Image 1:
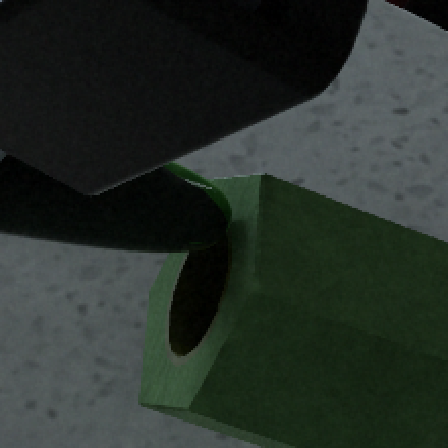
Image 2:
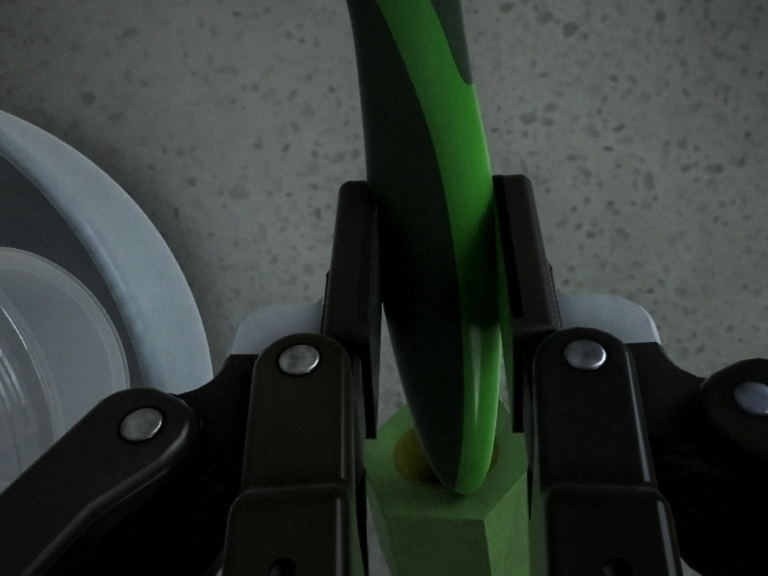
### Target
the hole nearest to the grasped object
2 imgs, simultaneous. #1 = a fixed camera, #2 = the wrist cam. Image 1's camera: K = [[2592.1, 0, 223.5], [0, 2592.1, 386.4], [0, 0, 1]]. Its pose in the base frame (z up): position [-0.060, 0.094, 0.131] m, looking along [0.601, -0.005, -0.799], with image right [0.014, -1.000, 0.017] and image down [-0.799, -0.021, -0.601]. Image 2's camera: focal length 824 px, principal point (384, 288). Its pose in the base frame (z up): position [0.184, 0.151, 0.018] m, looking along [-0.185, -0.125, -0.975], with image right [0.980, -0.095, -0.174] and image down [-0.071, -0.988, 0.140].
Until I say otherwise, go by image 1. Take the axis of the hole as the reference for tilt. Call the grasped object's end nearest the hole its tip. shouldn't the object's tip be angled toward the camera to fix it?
no

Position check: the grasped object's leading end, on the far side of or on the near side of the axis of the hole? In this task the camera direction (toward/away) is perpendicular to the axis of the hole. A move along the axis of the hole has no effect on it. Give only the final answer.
Near side

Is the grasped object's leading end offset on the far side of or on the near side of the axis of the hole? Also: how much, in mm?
4.2 mm to the near side
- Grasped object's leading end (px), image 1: (230, 223)
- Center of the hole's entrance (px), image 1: (198, 291)
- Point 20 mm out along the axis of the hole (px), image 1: (66, 243)
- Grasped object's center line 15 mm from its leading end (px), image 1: (125, 196)
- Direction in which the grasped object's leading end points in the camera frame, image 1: [0.93, 0.23, 0.28]
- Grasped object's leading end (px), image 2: (465, 488)
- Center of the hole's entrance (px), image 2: (445, 452)
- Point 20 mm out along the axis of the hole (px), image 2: (433, 379)
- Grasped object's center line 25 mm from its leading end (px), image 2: (451, 380)
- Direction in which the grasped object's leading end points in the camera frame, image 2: [0.15, 0.88, 0.45]
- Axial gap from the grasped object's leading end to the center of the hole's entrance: 0.5 mm
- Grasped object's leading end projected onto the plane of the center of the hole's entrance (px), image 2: (465, 489)
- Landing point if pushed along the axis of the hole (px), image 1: (233, 224)
